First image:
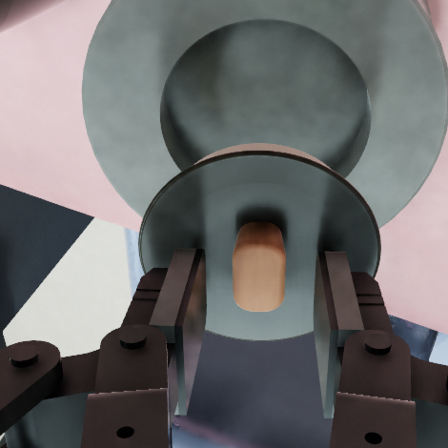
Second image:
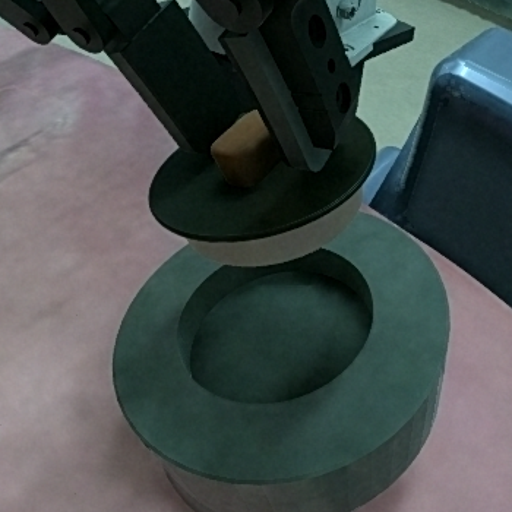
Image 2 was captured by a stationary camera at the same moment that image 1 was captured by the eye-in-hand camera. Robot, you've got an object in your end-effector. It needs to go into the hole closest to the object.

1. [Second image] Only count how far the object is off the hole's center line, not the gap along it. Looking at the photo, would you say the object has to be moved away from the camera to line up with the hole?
No
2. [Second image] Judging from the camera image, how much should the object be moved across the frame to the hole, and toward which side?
9.4 mm toward the left
